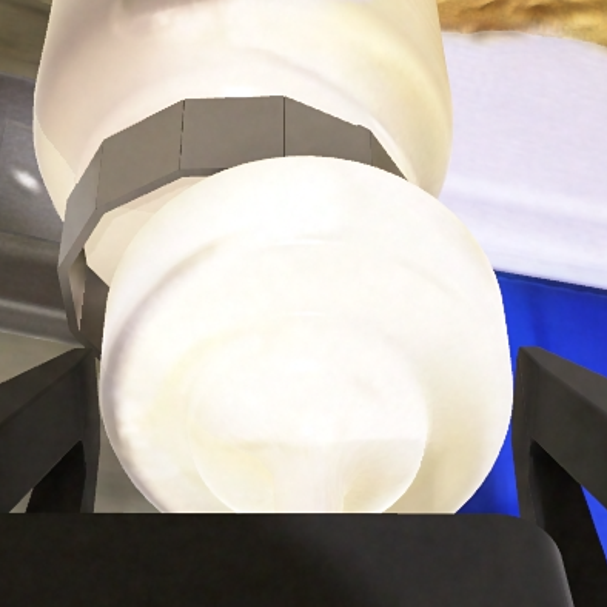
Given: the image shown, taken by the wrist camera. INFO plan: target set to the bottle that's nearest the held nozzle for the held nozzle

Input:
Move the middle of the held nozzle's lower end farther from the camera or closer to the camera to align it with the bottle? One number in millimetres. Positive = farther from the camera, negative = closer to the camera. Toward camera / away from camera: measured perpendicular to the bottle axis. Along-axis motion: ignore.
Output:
-0.2
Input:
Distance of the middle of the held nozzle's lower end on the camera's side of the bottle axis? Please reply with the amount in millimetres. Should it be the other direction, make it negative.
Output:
-0.2
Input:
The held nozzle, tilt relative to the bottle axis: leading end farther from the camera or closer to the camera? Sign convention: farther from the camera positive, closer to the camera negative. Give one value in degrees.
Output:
11
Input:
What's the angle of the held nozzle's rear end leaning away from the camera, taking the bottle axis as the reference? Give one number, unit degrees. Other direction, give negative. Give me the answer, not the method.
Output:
-11
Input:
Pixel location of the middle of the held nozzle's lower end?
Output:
(304, 332)
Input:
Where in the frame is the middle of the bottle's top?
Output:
(240, 300)
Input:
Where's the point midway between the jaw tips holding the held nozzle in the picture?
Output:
(304, 391)
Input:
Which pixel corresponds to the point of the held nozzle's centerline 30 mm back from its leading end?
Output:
(307, 489)
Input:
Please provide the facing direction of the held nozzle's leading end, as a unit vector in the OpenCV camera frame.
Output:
[0.03, -0.63, 0.77]
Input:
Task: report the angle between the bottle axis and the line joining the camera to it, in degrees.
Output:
48 degrees
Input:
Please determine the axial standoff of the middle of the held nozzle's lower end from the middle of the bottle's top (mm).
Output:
5.5 mm
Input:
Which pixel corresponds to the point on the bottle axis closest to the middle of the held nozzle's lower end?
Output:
(239, 331)
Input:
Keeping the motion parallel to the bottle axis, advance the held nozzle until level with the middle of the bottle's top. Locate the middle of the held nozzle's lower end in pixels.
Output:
(304, 301)
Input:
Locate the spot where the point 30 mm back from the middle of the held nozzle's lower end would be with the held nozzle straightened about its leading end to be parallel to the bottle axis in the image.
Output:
(307, 518)
